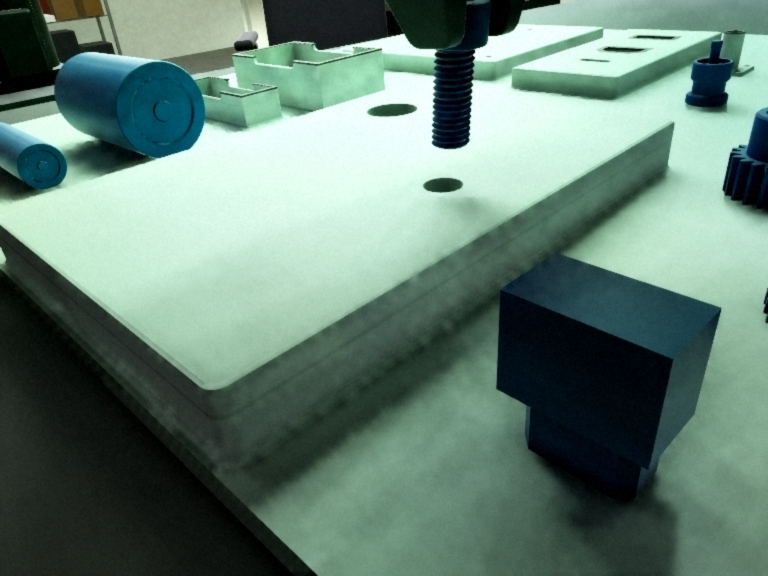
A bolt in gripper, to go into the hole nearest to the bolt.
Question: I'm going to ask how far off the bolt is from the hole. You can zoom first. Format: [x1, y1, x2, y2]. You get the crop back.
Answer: [360, 50, 570, 260]
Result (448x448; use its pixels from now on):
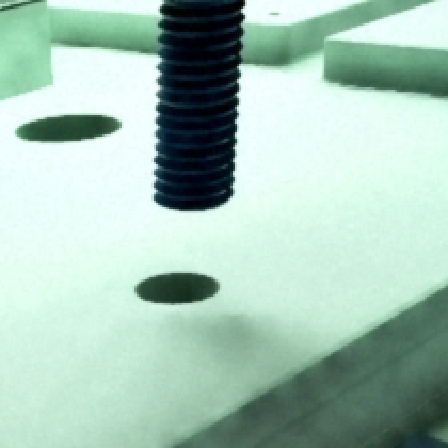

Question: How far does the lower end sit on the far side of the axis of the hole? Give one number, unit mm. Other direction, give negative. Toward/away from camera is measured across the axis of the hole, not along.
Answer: -1.5

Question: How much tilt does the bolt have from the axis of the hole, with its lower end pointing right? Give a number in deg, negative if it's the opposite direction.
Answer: -4

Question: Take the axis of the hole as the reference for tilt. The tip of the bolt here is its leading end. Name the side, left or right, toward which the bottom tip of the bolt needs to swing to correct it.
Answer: right

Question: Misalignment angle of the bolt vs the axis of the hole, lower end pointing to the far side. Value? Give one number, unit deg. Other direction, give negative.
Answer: 3
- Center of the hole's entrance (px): (177, 287)
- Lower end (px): (193, 198)
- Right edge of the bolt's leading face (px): (233, 199)
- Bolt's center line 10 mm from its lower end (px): (197, 100)
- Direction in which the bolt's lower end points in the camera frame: [0.02, 0.83, 0.56]
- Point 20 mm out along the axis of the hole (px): (171, 96)
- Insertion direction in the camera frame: [0.08, 0.86, 0.51]
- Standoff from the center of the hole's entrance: 10.0 mm
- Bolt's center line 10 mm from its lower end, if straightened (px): (191, 98)
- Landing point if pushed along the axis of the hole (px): (194, 291)
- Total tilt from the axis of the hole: 5 degrees
